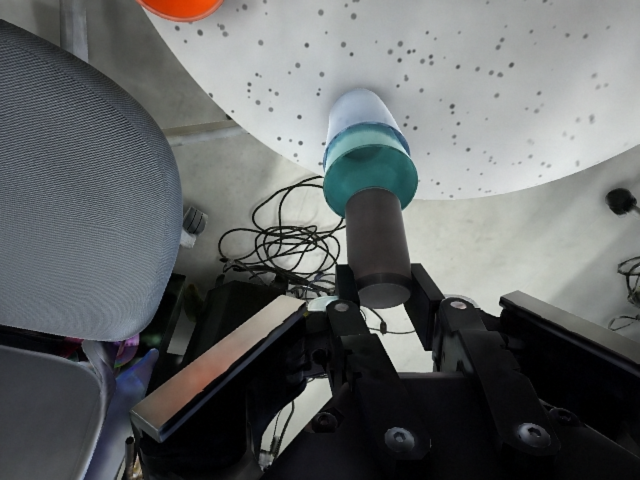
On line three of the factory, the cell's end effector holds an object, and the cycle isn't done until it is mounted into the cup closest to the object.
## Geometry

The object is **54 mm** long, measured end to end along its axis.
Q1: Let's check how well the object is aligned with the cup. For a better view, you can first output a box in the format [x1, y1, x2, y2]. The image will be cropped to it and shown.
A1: [250, 130, 470, 350]
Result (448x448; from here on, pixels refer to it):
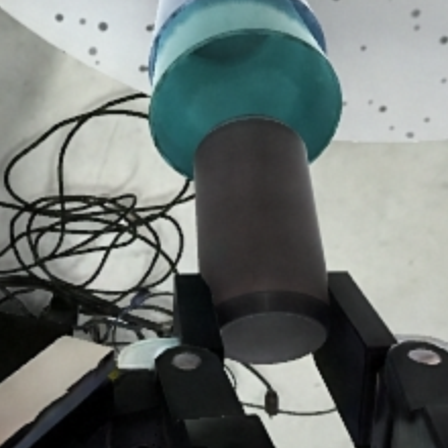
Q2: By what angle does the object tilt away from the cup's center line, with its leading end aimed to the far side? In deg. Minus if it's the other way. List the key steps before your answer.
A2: Leading end at (248, 147)
50 mm back along its center line: (267, 323)
If it were straight, that would be at (275, 291)
The difference has a component of 35.0 px to the far side
At about 3.3 px/mm, that's 35.0 / 3.3 = 10.6 mm
Its rear end leans asin(10.6 / 50) = 12° that way, so its leading end points to the near side
Answer: -12
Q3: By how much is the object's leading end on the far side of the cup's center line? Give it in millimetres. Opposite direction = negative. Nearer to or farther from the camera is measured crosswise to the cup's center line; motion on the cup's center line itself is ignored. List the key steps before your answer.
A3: Leading end at (248, 147), cup at (244, 116)
Gap along the axis ≈ 4.4 mm
Pushed straight in, it lands at (246, 137)
Its miss has a component of 21.0 px to the far side
Scale that way ≈ 3.3 px/mm
Offset = 21.0 / 3.3 = 6.4 mm
Answer: 6.4
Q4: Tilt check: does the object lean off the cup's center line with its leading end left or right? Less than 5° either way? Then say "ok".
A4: ok
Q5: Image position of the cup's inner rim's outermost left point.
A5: (155, 135)
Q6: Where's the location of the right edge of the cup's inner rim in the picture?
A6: (337, 96)
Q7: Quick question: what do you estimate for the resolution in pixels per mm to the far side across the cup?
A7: 3.4
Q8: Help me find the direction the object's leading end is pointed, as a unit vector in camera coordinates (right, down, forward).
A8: [0.00, -0.80, 0.60]
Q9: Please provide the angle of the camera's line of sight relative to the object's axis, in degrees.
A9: 48°
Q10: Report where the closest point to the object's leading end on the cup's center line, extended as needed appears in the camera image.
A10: (246, 126)
